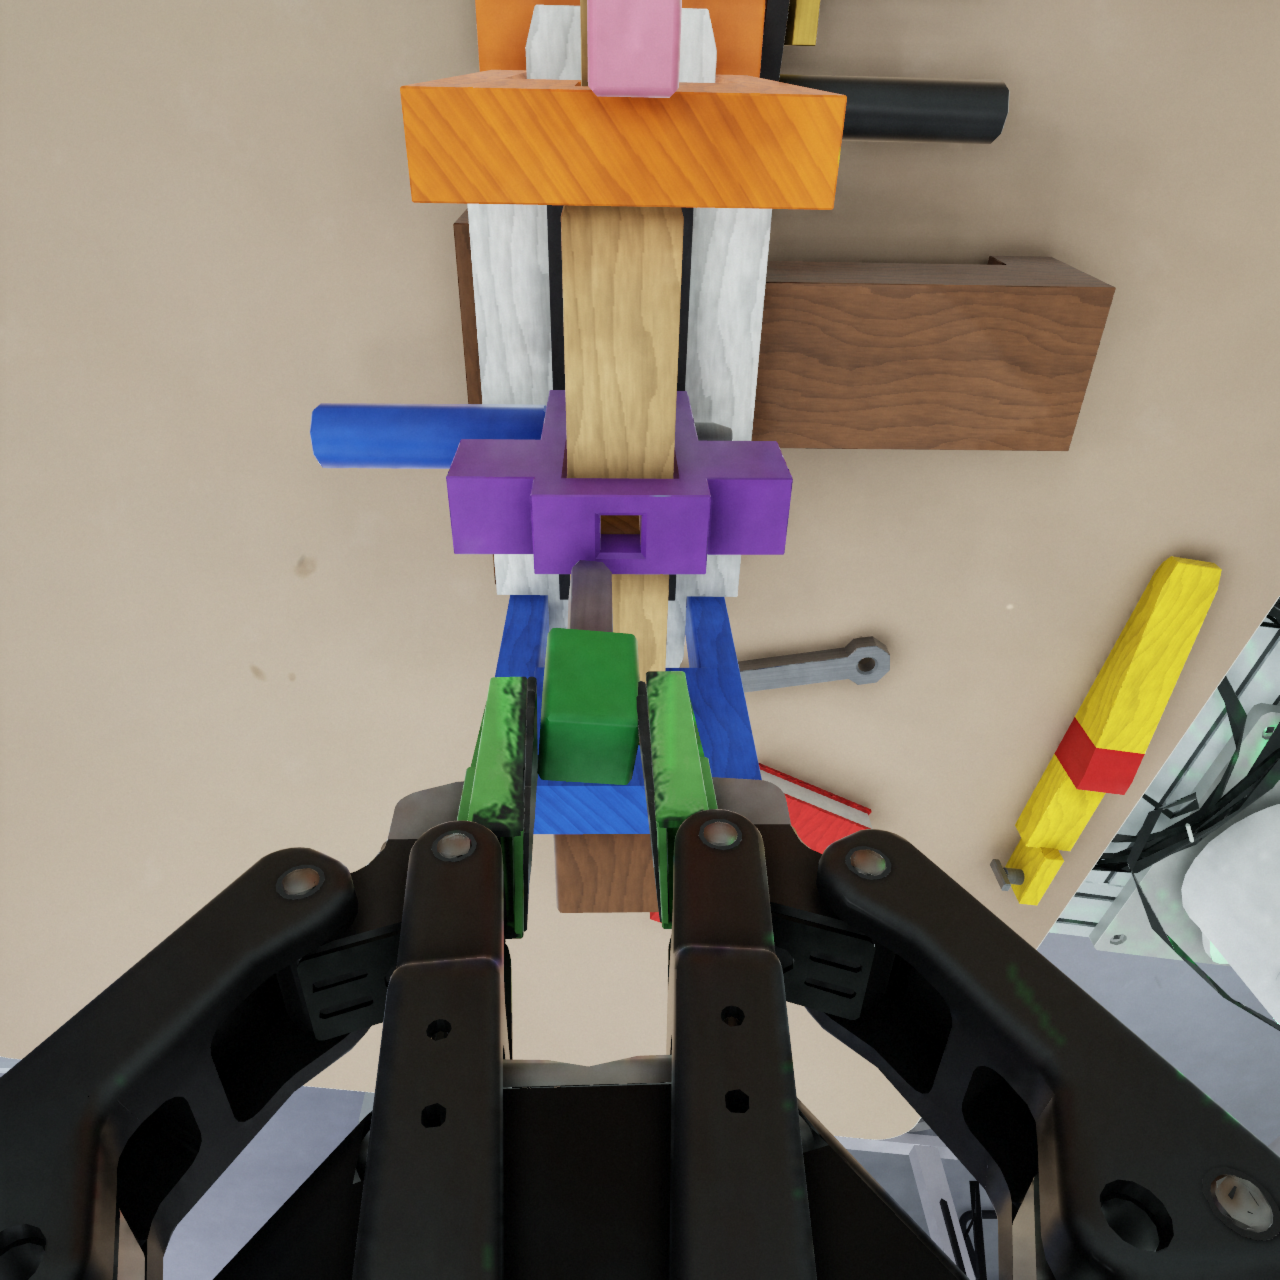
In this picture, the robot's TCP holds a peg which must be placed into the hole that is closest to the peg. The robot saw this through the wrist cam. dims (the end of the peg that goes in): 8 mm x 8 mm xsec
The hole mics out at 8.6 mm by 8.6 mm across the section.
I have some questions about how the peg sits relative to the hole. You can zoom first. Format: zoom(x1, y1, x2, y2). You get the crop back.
zoom(490, 490, 670, 670)
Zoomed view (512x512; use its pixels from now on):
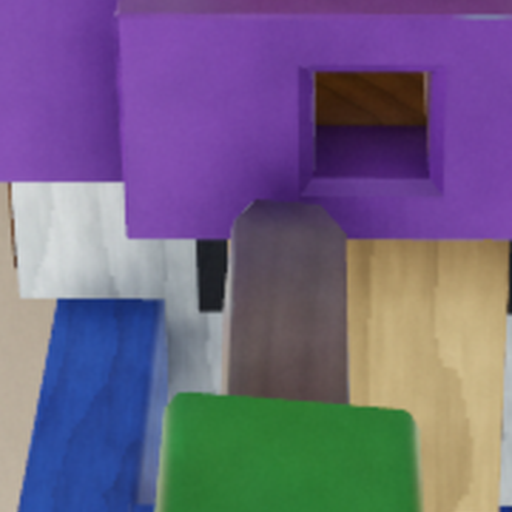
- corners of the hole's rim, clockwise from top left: (305, 71), (437, 72), (435, 189), (307, 188)
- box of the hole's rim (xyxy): [305, 71, 437, 189]
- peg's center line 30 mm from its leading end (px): (282, 502)

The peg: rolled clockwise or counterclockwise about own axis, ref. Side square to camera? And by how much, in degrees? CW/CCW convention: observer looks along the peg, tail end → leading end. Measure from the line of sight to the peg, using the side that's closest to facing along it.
clockwise, 5°

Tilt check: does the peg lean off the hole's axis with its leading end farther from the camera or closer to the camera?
closer

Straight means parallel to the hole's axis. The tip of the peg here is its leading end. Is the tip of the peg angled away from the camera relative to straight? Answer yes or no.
no

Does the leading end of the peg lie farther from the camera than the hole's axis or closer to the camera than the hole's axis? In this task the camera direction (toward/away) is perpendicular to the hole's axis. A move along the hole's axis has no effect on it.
farther

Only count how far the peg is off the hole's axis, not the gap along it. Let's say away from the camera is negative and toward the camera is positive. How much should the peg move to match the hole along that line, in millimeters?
+7.1 mm
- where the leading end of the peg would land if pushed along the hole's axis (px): (284, 217)
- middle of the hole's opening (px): (371, 131)
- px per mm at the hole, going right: 13.9
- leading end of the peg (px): (284, 228)

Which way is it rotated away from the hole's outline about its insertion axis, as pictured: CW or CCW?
CW
